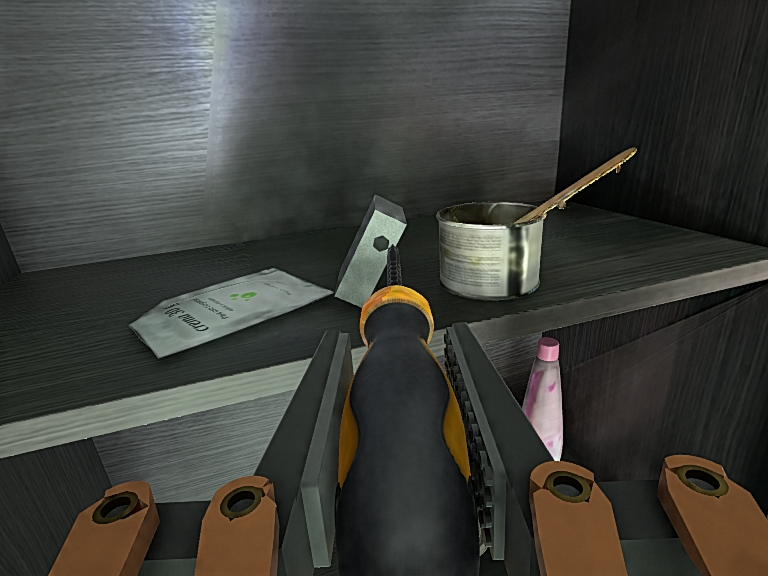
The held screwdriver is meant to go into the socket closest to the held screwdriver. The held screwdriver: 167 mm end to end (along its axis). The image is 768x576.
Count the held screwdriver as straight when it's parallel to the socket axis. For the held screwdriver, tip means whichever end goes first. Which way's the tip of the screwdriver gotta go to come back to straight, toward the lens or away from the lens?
Away

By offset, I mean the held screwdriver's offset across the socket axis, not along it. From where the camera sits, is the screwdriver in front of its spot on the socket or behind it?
in front

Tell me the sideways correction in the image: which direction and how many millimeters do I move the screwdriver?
Left, 6 mm

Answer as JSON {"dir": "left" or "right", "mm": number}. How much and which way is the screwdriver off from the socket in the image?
{"dir": "right", "mm": 6}

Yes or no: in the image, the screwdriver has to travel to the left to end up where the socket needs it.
Yes
